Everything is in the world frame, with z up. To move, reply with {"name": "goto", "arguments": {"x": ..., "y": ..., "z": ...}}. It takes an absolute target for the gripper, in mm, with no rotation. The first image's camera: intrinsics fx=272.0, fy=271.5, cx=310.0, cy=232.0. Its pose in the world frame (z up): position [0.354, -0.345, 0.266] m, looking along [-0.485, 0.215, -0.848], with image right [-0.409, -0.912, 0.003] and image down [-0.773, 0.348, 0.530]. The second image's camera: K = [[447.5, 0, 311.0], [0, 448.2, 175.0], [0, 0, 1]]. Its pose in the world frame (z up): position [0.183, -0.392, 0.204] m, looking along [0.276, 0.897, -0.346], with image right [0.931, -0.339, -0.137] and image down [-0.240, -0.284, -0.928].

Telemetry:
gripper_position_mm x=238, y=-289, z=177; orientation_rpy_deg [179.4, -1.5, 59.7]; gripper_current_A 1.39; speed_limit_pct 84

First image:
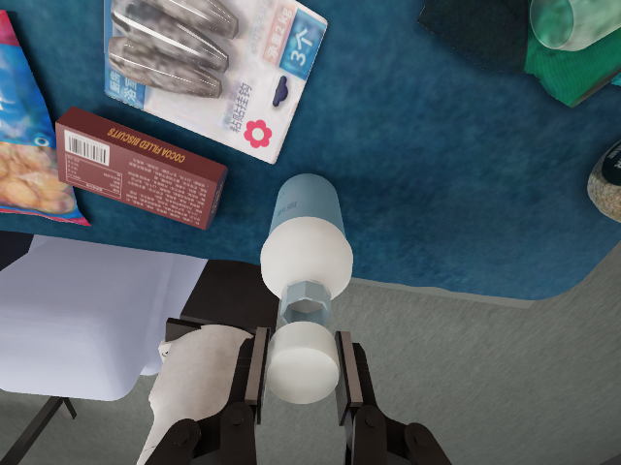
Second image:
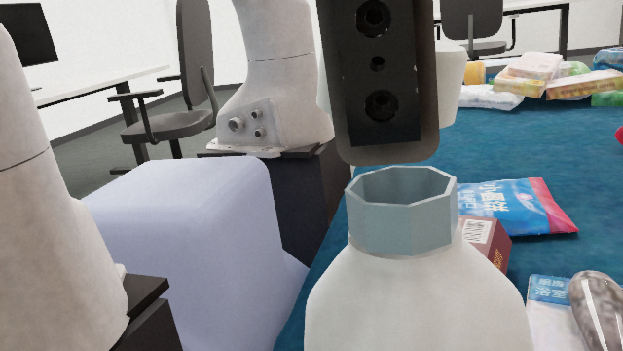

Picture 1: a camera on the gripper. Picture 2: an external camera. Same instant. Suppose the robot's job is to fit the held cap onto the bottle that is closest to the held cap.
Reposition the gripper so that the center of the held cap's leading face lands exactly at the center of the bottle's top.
{"name": "goto", "arguments": {"x": 239, "y": -292, "z": 156}}
